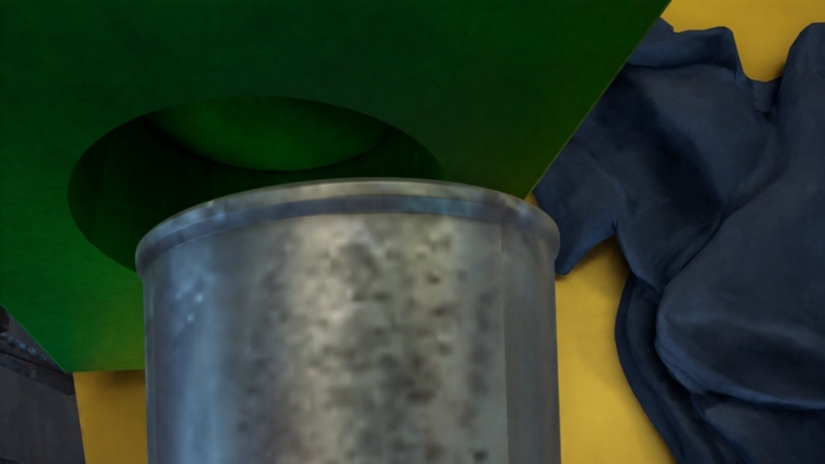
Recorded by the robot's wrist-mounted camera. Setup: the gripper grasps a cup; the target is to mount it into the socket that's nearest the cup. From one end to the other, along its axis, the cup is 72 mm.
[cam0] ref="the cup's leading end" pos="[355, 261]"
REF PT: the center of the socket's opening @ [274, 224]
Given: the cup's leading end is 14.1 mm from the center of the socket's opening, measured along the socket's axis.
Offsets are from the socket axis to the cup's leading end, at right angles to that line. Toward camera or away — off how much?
11.5 mm toward the camera.
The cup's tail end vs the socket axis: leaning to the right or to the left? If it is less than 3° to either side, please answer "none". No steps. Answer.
none
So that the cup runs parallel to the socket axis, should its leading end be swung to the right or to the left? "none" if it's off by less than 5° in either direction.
none
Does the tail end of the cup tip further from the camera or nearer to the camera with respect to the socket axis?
Further
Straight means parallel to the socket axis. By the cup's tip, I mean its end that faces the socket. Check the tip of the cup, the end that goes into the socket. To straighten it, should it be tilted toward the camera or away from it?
Away from it
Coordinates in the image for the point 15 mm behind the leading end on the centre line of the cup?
[359, 354]
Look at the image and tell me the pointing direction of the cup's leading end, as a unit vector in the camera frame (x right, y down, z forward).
[-0.08, -0.95, 0.31]
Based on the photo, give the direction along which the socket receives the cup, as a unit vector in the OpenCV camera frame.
[-0.12, -0.88, 0.47]
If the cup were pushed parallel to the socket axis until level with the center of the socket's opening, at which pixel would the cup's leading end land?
[350, 188]
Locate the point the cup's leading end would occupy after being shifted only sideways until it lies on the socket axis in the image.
[274, 293]
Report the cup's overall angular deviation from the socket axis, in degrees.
10
